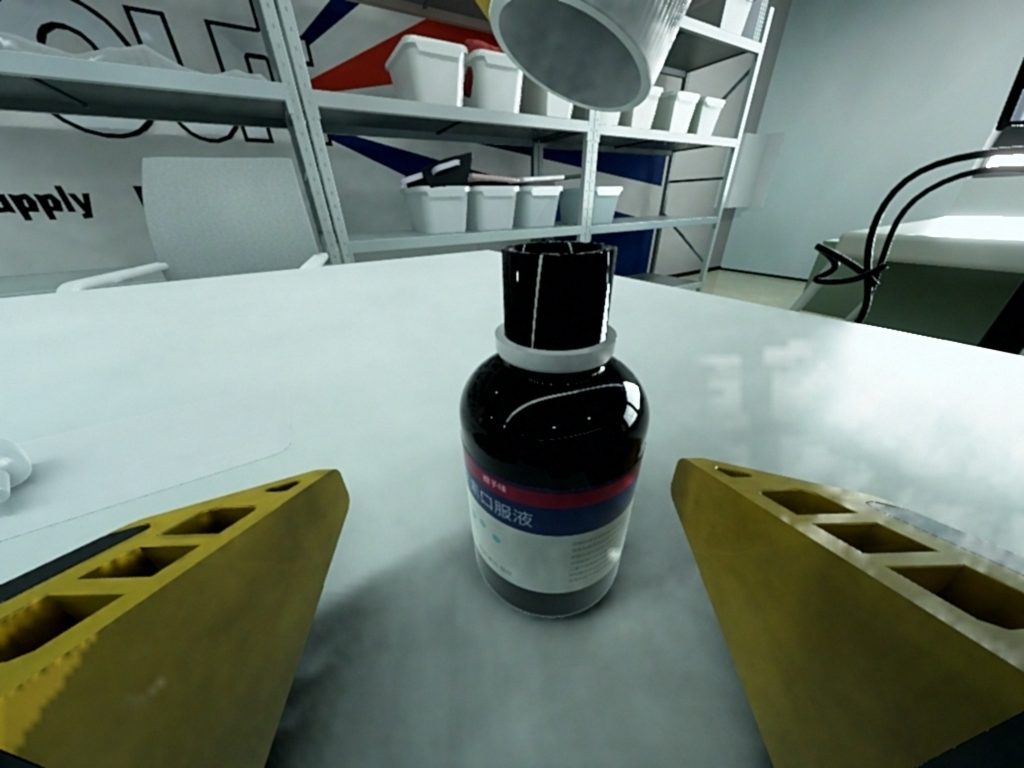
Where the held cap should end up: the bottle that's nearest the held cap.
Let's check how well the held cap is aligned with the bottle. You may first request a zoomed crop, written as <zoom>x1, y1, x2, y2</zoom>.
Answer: <zoom>330, 0, 770, 440</zoom>
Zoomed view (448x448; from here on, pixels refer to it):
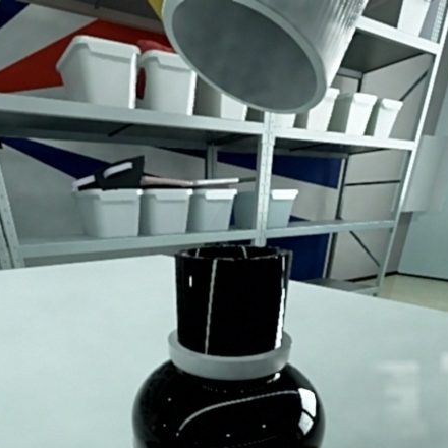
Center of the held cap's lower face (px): (243, 63)
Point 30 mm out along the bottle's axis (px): (241, 46)
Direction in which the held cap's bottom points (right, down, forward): [-0.37, 0.86, 0.36]
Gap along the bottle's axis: 27.6 mm
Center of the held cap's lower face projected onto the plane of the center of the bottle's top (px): (235, 252)
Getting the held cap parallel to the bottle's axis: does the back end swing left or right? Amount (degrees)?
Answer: Left, 22°
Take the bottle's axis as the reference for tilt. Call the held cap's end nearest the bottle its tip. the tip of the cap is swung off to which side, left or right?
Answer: left
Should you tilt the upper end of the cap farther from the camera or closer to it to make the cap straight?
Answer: closer
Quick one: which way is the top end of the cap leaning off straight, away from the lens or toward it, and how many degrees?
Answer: Away from the lens, 9°
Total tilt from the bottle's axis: 24°
